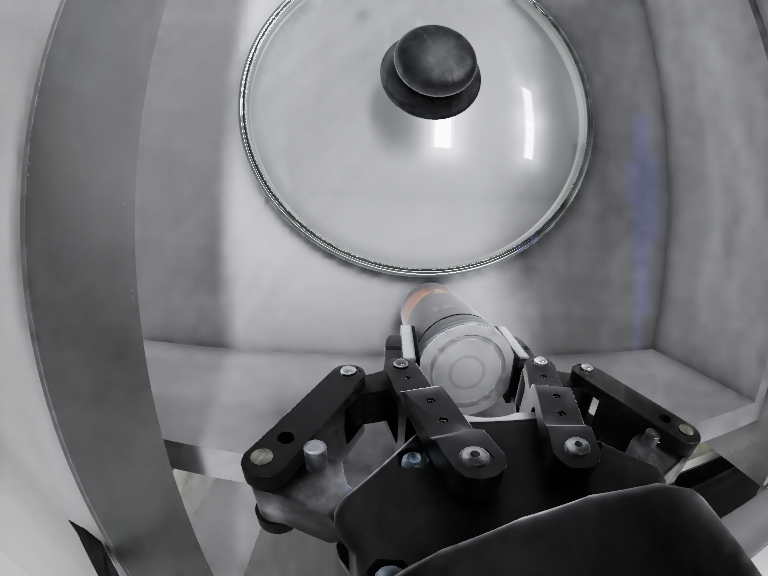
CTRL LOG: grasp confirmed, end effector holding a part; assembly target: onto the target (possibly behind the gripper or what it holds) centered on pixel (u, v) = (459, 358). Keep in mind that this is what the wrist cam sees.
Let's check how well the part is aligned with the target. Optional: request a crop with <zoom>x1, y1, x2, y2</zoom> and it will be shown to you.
<zoom>370, 270, 560, 460</zoom>
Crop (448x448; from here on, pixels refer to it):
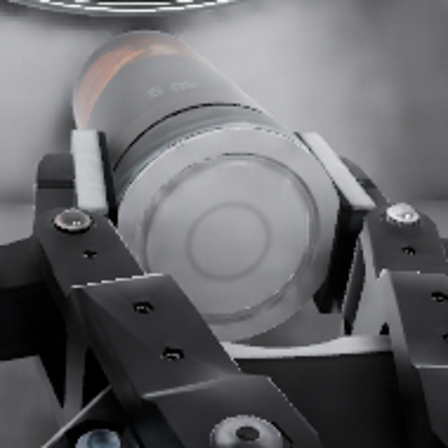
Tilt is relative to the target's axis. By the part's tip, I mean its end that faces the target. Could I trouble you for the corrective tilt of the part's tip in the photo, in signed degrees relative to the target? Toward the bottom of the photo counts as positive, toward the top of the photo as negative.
+3°
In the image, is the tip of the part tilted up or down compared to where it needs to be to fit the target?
up
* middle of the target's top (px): (212, 208)
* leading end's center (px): (213, 211)
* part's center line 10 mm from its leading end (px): (225, 235)
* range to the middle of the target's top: 15.5 cm
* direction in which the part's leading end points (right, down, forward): [-0.01, -0.22, 0.98]
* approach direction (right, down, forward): [-0.02, -0.17, 0.99]
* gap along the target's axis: 2 mm
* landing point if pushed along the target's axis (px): (210, 207)
